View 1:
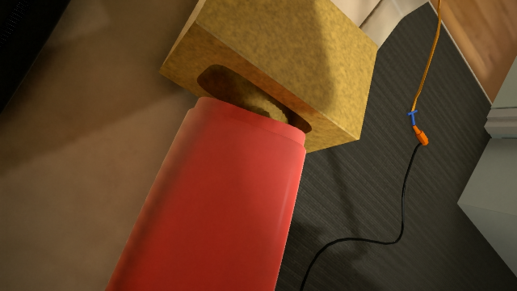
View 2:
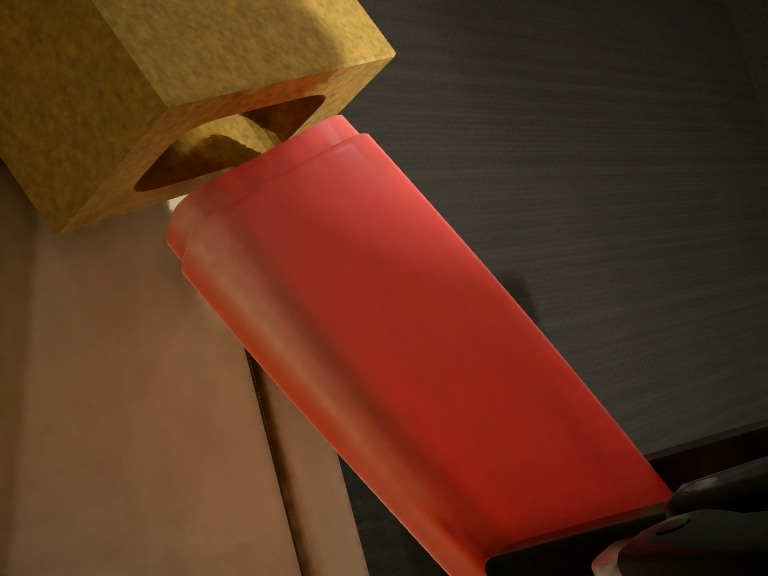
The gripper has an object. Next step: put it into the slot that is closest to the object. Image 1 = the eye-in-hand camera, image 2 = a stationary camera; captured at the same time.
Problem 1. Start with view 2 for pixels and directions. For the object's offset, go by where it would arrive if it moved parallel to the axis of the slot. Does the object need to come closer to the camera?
Yes.
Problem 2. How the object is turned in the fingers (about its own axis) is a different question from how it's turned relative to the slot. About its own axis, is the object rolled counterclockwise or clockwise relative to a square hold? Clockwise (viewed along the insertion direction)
Counterclockwise
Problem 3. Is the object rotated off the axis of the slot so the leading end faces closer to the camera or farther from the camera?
Farther
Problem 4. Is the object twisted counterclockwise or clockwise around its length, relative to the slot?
Counterclockwise
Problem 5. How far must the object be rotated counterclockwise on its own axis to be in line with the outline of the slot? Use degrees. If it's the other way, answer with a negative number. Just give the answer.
-24.7
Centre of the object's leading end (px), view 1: (249, 125)
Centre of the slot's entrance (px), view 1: (255, 106)
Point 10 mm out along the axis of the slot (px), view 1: (247, 128)
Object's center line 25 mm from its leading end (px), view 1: (229, 183)
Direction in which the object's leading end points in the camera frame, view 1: [0.25, -0.80, 0.54]
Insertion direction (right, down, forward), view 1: [0.30, -0.86, 0.41]
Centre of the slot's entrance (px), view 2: (234, 141)
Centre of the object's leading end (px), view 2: (256, 177)
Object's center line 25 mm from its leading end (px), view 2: (338, 272)
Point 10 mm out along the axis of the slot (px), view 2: (264, 183)
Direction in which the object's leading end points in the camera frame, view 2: [-0.64, -0.73, 0.24]
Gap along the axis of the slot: 7.7 mm
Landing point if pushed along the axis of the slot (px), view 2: (233, 146)
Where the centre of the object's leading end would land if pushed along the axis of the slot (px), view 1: (255, 109)
